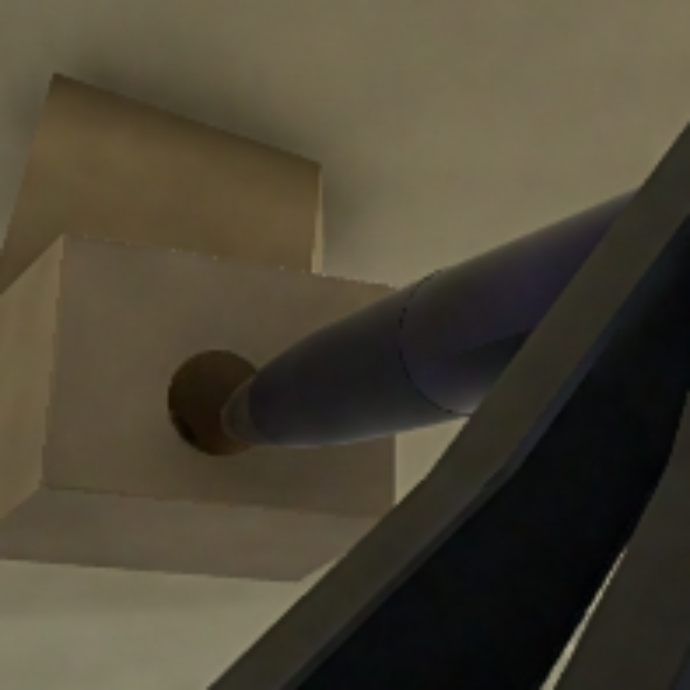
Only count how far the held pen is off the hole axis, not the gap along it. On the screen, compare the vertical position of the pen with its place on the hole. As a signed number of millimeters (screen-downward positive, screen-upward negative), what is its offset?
+1.3 mm
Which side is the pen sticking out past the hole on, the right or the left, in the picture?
right
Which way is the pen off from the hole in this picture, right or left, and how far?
Right, 2.0 mm
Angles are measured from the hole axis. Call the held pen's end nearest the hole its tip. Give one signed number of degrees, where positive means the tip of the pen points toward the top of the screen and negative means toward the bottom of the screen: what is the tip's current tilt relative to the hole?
10.1
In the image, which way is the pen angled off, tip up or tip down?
Tip up
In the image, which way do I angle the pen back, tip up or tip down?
Tip down
